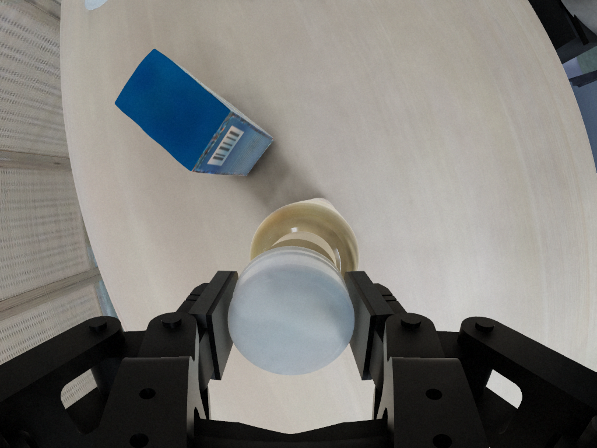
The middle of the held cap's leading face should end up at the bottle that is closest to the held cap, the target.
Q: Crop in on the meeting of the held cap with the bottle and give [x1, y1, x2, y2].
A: [210, 200, 390, 380]
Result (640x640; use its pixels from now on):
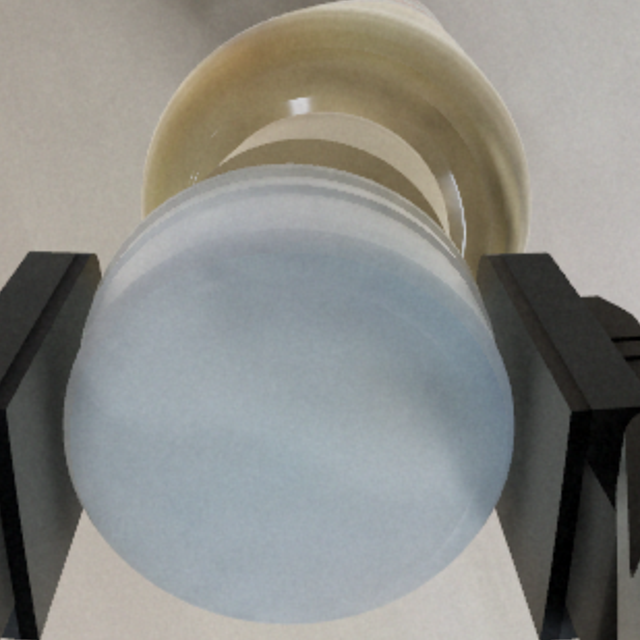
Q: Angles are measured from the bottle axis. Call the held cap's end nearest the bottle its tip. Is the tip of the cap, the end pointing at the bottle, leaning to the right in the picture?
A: No
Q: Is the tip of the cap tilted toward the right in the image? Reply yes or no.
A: no
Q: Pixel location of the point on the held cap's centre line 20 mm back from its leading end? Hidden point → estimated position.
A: (289, 456)
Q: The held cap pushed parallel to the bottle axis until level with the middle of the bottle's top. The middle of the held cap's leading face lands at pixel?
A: (306, 302)
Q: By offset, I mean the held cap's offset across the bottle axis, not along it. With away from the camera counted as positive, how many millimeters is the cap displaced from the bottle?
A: 2.2 mm
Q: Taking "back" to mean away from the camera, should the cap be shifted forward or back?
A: forward
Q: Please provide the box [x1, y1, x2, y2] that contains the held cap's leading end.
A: [89, 162, 486, 520]
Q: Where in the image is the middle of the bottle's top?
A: (306, 284)
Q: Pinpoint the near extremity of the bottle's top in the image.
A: (355, 145)
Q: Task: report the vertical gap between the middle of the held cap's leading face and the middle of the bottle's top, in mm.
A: 18.5 mm
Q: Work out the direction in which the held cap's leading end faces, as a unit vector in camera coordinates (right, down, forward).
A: [-0.03, -0.19, 0.98]
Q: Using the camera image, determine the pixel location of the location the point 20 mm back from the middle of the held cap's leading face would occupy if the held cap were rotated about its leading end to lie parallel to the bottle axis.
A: (259, 436)
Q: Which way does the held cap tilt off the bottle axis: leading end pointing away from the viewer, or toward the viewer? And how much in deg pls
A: toward, 3 deg
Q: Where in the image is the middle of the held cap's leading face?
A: (287, 356)
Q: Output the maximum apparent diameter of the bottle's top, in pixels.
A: 295 px
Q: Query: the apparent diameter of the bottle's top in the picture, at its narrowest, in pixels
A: 279 px
